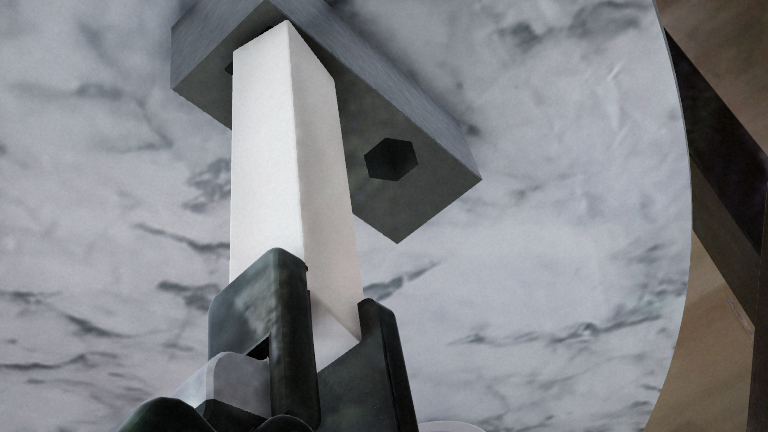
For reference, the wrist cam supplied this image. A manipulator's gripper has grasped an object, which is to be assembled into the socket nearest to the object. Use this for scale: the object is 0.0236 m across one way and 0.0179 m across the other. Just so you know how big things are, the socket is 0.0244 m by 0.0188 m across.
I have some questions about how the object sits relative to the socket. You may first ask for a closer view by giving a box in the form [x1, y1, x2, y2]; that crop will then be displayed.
[80, 0, 450, 370]
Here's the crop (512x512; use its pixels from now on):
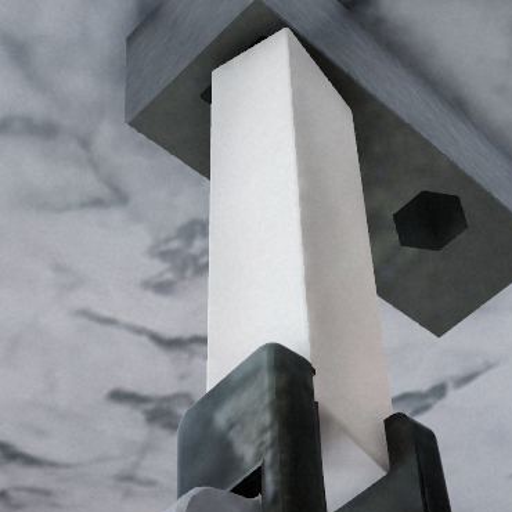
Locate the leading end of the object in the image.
[283, 91]
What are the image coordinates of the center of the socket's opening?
[275, 100]
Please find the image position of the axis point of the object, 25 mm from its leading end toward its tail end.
[288, 166]
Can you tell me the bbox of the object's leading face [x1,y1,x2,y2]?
[210, 24, 353, 152]
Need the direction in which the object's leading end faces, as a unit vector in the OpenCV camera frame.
[-0.12, -0.68, 0.72]
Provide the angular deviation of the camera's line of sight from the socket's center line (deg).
33
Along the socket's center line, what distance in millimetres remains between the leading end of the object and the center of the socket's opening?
2.5 mm
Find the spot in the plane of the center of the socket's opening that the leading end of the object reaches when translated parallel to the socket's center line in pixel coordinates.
[282, 84]
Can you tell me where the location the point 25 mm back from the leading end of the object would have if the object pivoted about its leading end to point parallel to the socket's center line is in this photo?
[295, 165]
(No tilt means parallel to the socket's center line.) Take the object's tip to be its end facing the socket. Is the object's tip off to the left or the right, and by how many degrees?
The right, 3°
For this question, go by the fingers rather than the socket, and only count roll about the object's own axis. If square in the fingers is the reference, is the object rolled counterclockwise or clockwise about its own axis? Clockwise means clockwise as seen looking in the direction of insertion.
Clockwise
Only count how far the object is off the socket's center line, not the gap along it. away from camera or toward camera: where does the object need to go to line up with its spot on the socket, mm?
away from camera, 3.7 mm
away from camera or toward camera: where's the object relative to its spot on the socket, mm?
toward camera, 3.7 mm
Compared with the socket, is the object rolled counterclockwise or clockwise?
Clockwise
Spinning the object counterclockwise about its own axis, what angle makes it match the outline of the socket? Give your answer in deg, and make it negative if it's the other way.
12
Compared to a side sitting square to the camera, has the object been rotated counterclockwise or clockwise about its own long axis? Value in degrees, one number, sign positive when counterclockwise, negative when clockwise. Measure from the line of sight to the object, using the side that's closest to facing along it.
31
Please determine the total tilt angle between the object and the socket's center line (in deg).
3
